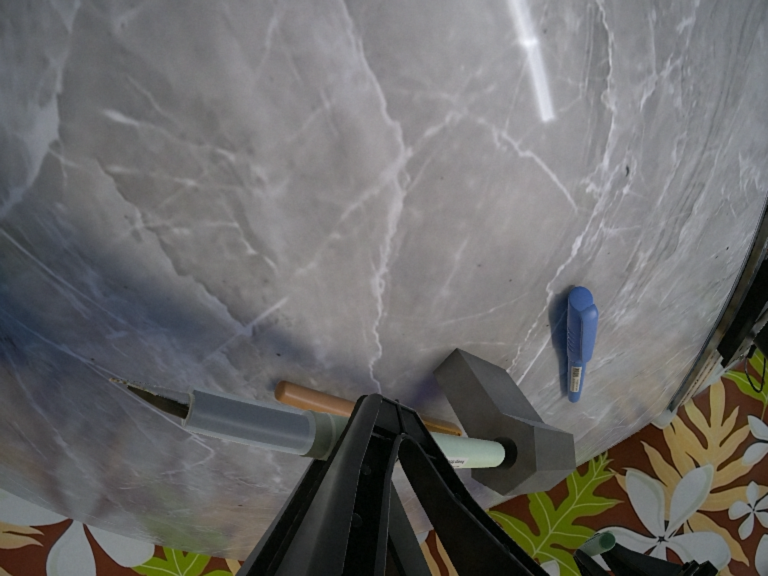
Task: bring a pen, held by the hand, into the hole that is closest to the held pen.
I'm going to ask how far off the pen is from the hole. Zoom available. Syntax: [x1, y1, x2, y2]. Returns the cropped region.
[430, 390, 550, 510]
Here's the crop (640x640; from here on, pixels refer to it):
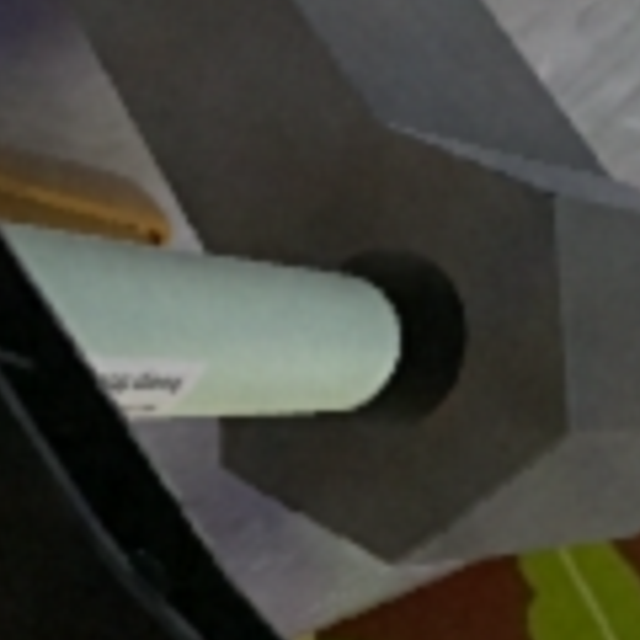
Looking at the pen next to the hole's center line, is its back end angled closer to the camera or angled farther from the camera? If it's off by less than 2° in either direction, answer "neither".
Farther
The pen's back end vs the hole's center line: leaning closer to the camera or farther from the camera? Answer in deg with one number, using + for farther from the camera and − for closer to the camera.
3
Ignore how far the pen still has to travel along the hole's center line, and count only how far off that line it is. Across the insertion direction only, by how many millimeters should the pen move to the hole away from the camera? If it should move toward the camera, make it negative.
+2.1 mm
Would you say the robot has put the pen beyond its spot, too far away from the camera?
No
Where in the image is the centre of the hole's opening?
(382, 340)
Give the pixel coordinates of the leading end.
(352, 343)
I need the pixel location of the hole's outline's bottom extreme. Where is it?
(370, 434)
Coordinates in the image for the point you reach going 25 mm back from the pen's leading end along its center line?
(134, 331)
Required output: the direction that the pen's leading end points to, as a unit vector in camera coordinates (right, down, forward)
[0.75, 0.35, 0.56]
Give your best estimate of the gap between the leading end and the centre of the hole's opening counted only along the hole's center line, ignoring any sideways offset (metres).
0.0081 m
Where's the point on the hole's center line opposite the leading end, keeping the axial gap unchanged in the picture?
(328, 336)
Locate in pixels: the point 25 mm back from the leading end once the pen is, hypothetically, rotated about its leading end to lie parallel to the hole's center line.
(151, 325)
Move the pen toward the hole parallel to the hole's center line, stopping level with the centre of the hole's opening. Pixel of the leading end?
(406, 347)
